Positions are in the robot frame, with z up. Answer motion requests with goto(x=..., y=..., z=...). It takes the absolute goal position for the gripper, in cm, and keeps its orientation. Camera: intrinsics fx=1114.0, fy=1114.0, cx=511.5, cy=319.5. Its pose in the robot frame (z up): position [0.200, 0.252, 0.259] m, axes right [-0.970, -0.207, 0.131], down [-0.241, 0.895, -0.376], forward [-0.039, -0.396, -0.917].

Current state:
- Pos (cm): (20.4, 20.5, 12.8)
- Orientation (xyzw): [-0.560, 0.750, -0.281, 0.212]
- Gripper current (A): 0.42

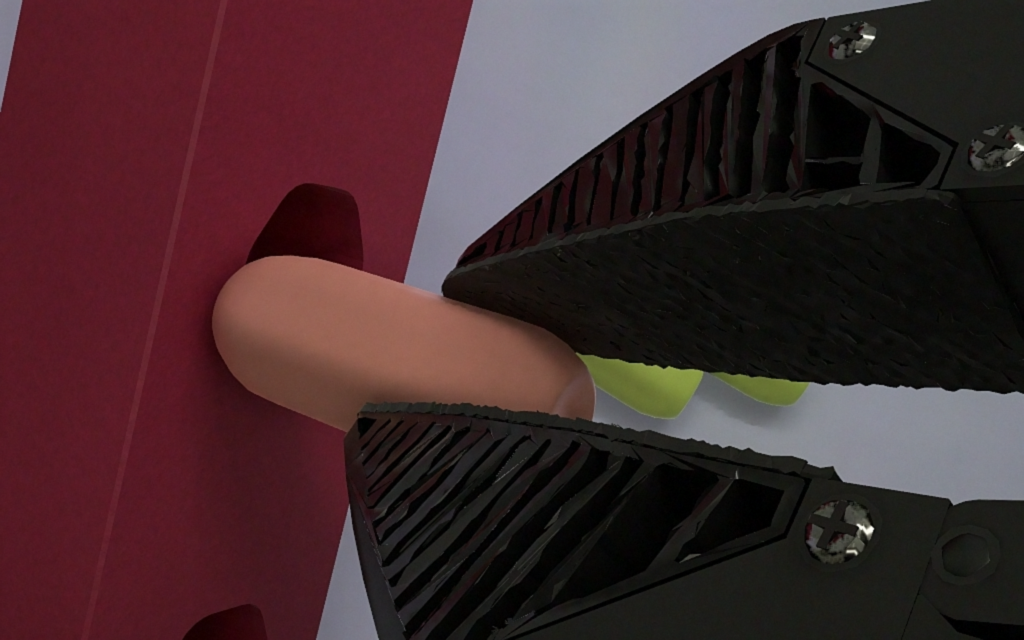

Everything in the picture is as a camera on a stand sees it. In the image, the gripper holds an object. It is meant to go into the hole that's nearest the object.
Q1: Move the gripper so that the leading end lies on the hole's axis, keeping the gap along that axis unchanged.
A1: goto(x=19.8, y=19.4, z=12.2)

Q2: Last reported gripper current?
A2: 0.42 A

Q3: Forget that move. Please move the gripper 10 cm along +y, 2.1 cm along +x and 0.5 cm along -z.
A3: goto(x=22.5, y=30.5, z=12.3)
